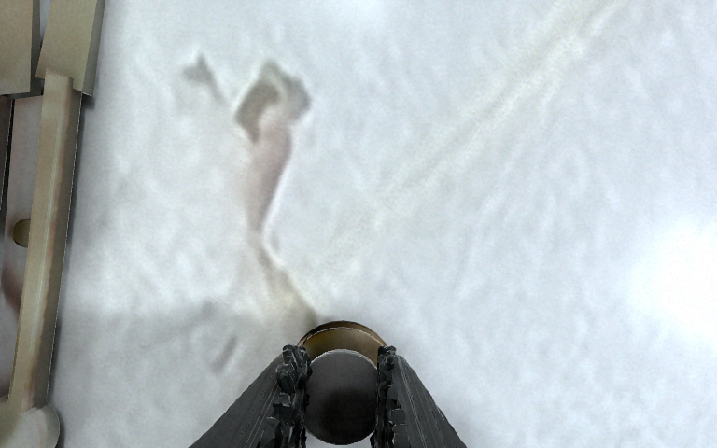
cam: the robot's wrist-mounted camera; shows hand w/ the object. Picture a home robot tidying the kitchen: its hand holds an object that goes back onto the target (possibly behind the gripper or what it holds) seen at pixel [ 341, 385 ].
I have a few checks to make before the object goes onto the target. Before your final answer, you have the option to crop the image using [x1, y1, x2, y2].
[200, 208, 440, 448]
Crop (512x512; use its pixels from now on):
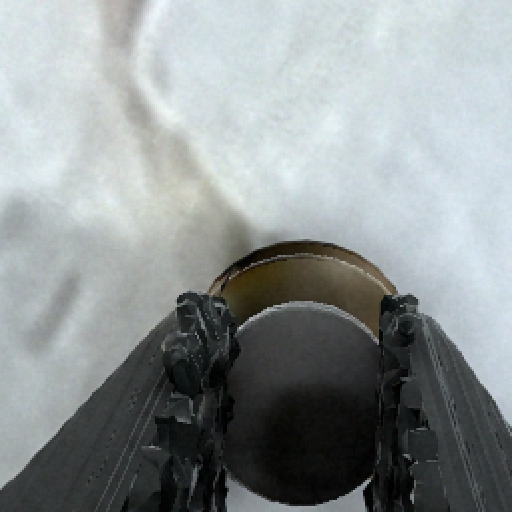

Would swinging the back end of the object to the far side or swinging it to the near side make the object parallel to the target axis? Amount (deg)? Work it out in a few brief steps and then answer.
If it were straight, the object would be seen about 18° from end-on
It's seen about 11° from end-on
Its back end leans 18 - 11 = 7° to the near side, so its leading end points to the far side
Answer: Far side, 7°

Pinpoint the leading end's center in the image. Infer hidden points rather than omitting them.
(302, 396)

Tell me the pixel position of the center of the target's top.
(301, 379)

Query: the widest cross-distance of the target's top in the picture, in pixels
249 px

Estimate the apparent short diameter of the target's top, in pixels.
244 px

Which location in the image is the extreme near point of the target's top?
(306, 255)

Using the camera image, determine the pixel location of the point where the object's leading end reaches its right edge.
(396, 399)

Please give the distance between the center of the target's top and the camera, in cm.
11.2 cm

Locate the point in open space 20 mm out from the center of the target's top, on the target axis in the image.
(298, 459)

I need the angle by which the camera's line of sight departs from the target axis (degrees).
17°

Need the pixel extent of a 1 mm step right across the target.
10.4

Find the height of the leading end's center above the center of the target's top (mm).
5.4 mm

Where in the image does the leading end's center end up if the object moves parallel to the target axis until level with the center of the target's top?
(303, 377)
